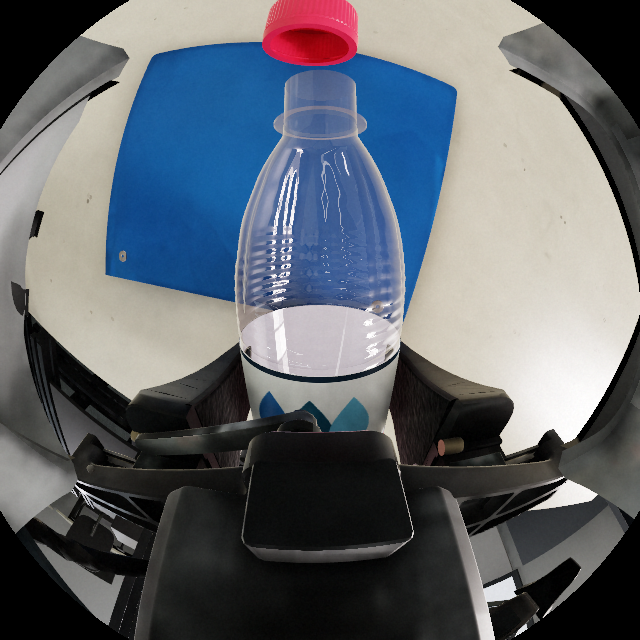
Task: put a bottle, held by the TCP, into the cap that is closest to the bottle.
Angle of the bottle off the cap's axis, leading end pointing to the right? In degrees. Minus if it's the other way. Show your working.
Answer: Leading end at (320, 86)
50 mm back along its center line: (319, 213)
If it were straight, that would be at (309, 213)
The difference has a component of 9.4 px to the right
At about 2.81 px/mm, that's 9.4 / 2.81 = 3.3 mm
Its rear end leans asin(3.3 / 50) = 4° that way, so its leading end points to the left
Final answer: -4

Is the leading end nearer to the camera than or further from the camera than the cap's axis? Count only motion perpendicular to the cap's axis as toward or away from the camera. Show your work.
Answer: Leading end at (320, 86), cap at (309, 47)
Gap along the axis ≈ 12.9 mm
Pushed straight in, it lands at (323, 59)
Its miss has a component of 11.0 px further from the camera
Scale that way ≈ 1.23 px/mm
Offset = 11.0 / 1.23 = 8.9 mm
Final answer: Further

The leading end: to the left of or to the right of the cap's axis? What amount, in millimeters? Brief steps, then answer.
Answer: Leading end at (320, 86), cap at (309, 47)
Gap along the axis ≈ 12.9 mm
Pushed straight in, it lands at (323, 59)
Its miss has a component of 15.0 px to the right
Scale that way ≈ 2.89 px/mm
Offset = 15.0 / 2.89 = 5.2 mm
Final answer: Right, 5.2 mm

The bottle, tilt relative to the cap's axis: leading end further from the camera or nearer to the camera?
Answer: Further

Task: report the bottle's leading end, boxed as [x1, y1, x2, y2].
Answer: [285, 69, 355, 100]

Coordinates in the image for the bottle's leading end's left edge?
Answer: (284, 86)

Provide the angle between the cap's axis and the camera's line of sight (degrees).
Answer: 58 degrees

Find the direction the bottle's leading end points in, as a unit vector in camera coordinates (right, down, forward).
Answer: [0.00, -0.93, -0.38]

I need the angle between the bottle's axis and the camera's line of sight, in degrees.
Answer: 60 degrees

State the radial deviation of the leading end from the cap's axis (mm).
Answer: 10.4 mm
